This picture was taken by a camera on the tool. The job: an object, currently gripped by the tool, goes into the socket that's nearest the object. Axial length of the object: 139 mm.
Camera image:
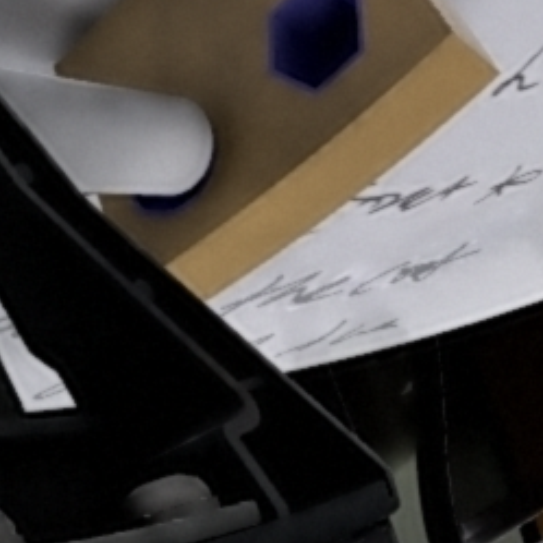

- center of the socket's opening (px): (167, 161)
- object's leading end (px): (178, 146)
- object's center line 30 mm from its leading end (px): (54, 133)
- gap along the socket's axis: 2.5 mm
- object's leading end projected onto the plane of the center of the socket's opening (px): (186, 149)

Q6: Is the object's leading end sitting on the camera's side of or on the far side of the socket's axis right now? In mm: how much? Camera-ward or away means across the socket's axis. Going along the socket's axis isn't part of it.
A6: camera's side, 3.5 mm

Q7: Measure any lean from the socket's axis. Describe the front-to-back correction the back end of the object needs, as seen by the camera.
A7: Leaning away from the camera

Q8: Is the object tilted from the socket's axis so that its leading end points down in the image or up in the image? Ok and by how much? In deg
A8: up, 7°

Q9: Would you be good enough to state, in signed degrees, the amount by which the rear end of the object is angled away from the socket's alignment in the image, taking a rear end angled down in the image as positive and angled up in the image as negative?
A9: +7°
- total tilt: 7°
